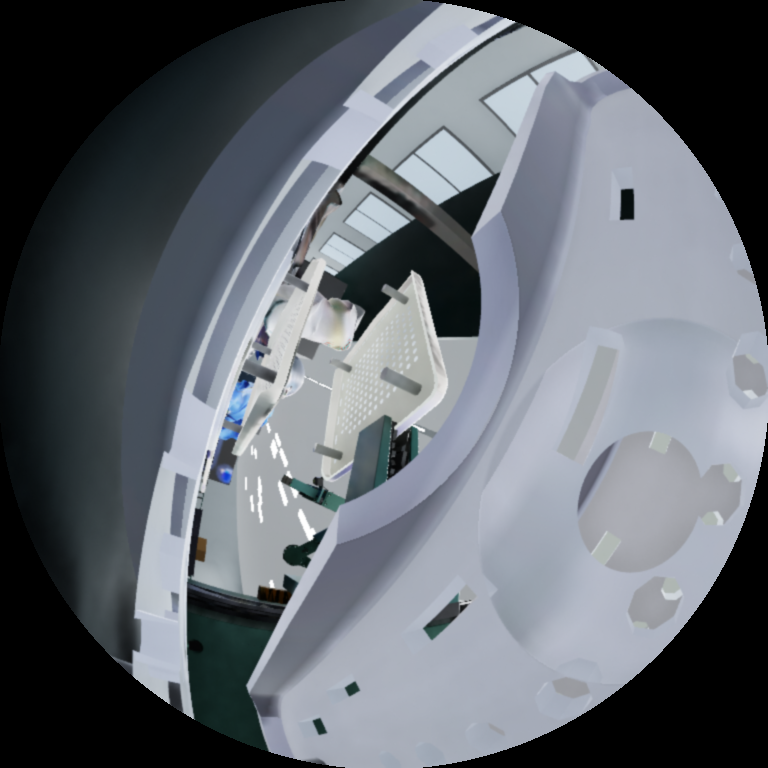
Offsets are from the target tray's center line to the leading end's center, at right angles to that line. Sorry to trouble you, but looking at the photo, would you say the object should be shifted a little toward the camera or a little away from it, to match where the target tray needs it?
away
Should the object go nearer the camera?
No
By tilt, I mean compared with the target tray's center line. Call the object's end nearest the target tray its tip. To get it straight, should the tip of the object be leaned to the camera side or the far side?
Lean it 5° to the camera side.
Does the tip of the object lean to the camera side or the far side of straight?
It leans to the far side, by 5°.
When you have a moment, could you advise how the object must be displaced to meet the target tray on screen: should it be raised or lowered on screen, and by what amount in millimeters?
Lowered, 17.0 mm
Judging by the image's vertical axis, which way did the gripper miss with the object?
Up
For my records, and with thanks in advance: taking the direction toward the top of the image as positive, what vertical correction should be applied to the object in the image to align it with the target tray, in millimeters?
-17.0 mm
